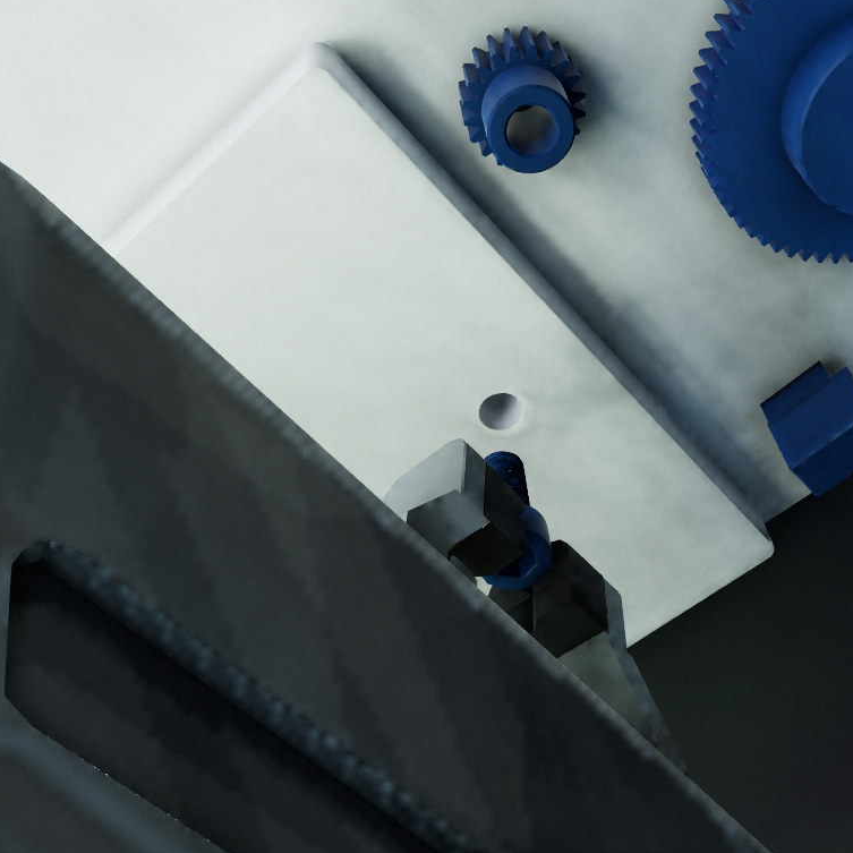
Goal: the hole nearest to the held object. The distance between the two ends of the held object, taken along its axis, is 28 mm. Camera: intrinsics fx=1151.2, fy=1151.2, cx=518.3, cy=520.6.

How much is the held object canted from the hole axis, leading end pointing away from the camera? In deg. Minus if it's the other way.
5

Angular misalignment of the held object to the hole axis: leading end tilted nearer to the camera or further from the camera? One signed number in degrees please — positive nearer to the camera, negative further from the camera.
-5

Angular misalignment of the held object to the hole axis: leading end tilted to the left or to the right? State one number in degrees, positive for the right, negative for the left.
1

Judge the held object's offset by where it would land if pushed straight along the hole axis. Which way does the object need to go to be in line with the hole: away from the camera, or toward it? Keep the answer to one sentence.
It needs to go away from the camera.
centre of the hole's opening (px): (501, 412)
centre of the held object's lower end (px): (501, 468)
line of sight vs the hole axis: 34°
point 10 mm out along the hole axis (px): (506, 440)
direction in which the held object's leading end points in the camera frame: [-0.08, -0.57, 0.82]
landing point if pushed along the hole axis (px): (486, 379)
